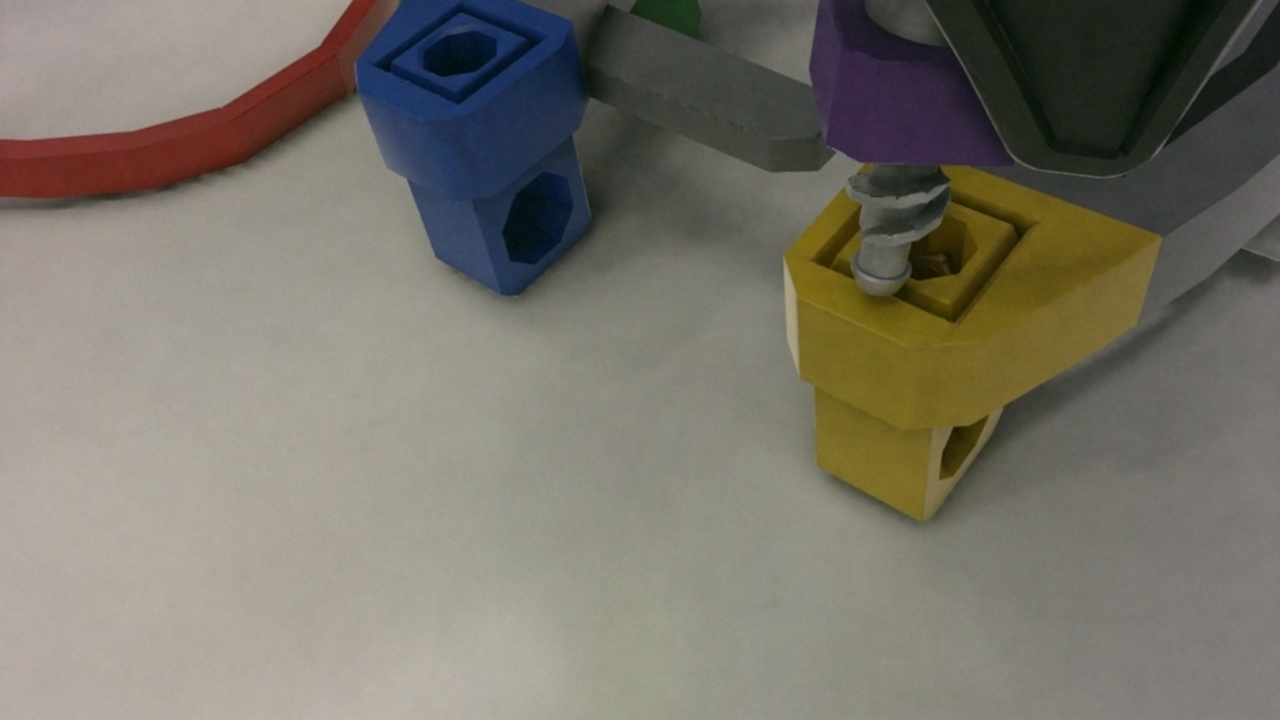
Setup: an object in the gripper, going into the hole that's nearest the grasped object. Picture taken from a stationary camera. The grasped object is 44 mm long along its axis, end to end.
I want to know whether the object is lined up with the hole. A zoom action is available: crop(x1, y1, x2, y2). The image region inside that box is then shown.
crop(620, 60, 1050, 490)
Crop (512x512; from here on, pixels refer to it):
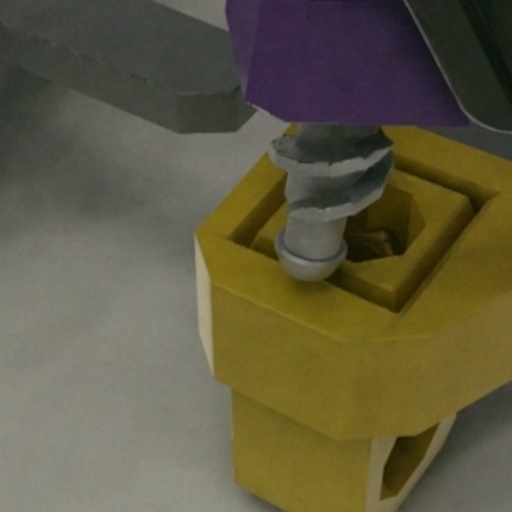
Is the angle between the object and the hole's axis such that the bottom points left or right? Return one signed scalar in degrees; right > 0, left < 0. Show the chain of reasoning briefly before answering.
Bottom at [306, 266]
20 mm back along its center line: [345, 91]
If it were straight, that would be at [311, 108]
The difference has a component of 32.8 px right
At about 11.57 px/mm, that's 32.8 / 11.57 = 2.8 mm
Its upper end leans asin(2.8 / 20) = 8° that way, so its bottom points left
Answer: -8
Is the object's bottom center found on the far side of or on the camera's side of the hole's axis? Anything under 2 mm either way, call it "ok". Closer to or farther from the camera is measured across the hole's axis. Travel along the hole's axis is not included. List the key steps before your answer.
Bottom at [306, 266], hole at [362, 213]
Gap along the axis ≈ 2.2 mm
Pushed straight in, it lands at [305, 281]
Its miss has a component of 69.4 px towards the camera
Scale that way ≈ 7.0 px/mm
Offset = 69.4 / 7.0 = 9.9 mm
Answer: camera's side
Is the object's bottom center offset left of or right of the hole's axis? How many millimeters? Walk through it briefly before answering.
Bottom at [306, 266], hole at [362, 213]
Gap along the axis ≈ 2.2 mm
Pushed straight in, it lands at [305, 281]
Its miss has a component of 53.2 px left
Scale that way ≈ 10.05 px/mm
Offset = 53.2 / 10.05 = 5.3 mm
Answer: left, 5.3 mm
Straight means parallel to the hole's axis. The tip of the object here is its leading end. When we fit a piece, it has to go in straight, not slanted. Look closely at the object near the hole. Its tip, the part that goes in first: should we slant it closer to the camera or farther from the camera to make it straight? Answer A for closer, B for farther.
B
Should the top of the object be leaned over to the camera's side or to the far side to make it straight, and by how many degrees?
To the camera's side, 8 degrees.
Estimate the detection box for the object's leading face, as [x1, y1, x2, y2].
[274, 246, 337, 286]
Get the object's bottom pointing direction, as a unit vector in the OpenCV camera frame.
[-0.04, 0.73, 0.68]
